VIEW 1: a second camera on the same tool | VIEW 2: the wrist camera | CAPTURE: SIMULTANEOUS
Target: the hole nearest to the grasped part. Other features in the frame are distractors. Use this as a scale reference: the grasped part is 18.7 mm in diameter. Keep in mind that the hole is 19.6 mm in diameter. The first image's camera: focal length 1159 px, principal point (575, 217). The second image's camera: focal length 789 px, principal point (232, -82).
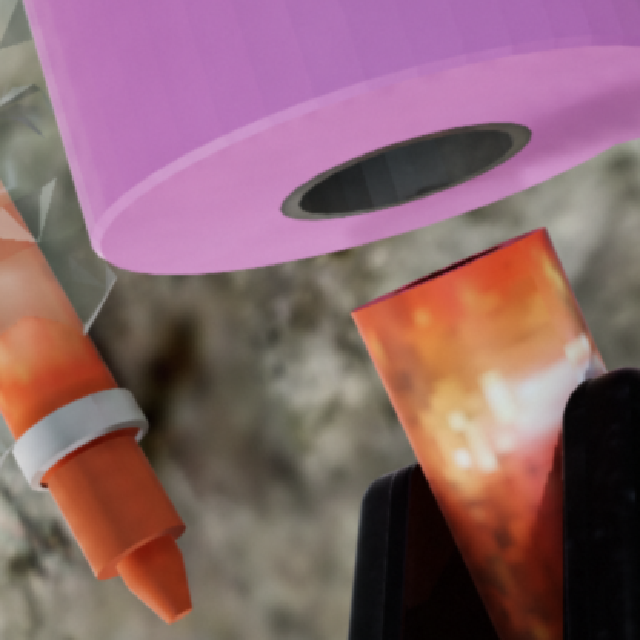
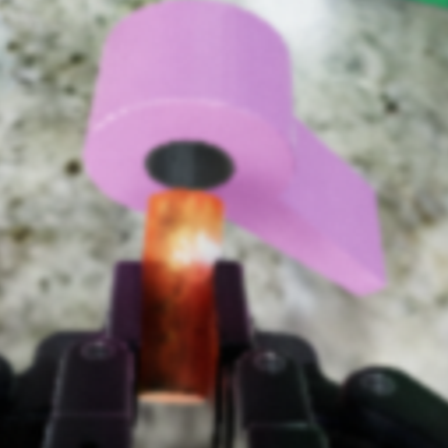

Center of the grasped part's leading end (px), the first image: (448, 268)
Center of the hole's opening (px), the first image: (408, 174)
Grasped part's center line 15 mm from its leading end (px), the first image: (516, 422)
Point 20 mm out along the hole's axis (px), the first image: (479, 389)
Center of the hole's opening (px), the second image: (189, 166)
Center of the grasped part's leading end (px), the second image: (186, 203)
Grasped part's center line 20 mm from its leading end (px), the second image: (179, 292)
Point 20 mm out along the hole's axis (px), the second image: (184, 243)
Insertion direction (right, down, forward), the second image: [0.02, -0.64, 0.77]
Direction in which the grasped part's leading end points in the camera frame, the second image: [0.04, -0.78, 0.62]
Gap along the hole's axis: 9 mm
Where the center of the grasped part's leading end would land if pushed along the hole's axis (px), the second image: (188, 170)
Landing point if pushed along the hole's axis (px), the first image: (418, 176)
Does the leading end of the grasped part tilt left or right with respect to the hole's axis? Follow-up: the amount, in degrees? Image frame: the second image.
0°
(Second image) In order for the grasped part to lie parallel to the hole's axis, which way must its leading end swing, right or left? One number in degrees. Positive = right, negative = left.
0
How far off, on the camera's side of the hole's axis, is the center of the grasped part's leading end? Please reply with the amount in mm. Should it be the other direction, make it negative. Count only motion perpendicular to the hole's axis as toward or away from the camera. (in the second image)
-2
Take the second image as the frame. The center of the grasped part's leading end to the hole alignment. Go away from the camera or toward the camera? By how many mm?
Toward, 2 mm
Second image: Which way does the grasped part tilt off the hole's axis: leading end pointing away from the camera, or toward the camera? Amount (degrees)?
Toward, 12°
